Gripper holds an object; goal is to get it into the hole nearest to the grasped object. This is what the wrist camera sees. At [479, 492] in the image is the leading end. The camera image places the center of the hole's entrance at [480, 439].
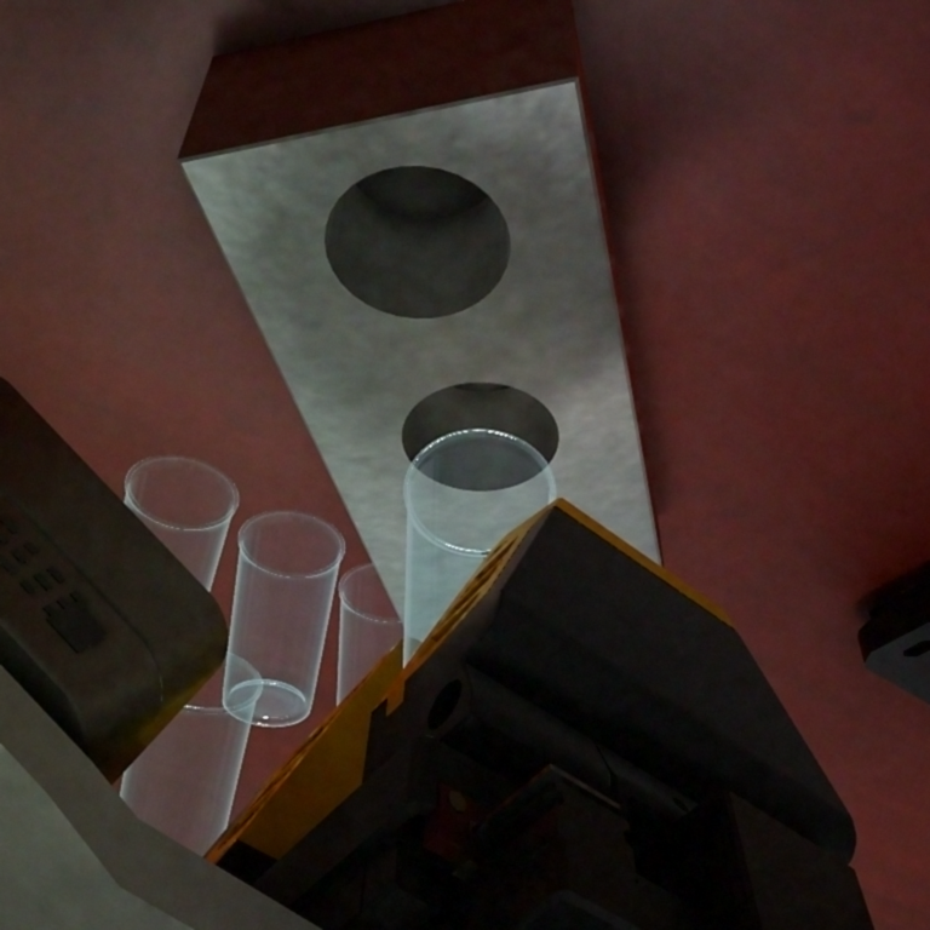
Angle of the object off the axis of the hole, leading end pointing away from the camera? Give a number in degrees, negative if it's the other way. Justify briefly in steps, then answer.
Leading end at [479, 492]
20 mm back along its center line: [477, 551]
If it were straight, that would be at [478, 569]
The difference has a component of 15.7 px towards the camera
At about 3.12 px/mm, that's 15.7 / 3.12 = 5.0 mm
Its back end leans asin(5.0 / 20) = 14° that way, so its leading end points away from the camera
So: +14
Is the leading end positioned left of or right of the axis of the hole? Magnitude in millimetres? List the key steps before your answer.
Leading end at [479, 492], hole at [480, 439]
Gap along the axis ≈ 15.5 mm
Pushed straight in, it lands at [480, 439]
Its miss has a component of 0.2 px right
Scale that way ≈ 4.57 px/mm
Offset = 0.2 / 4.57 = 0.0 mm
So: 0.0 mm
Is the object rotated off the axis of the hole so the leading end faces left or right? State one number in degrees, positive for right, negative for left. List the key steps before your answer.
Leading end at [479, 492]
20 mm back along its center line: [477, 551]
If it were straight, that would be at [478, 569]
The difference has a component of 1.5 px left
At about 5.11 px/mm, that's 1.5 / 5.11 = 0.3 mm
Its back end leans asin(0.3 / 20) = 1° that way, so its leading end points right
So: +1
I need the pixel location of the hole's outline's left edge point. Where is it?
[401, 438]
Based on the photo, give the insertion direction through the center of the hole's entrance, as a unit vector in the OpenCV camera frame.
[0.02, -0.74, 0.67]
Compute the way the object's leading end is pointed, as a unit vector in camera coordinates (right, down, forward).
[0.03, -0.55, 0.84]
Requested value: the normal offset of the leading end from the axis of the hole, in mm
0.2
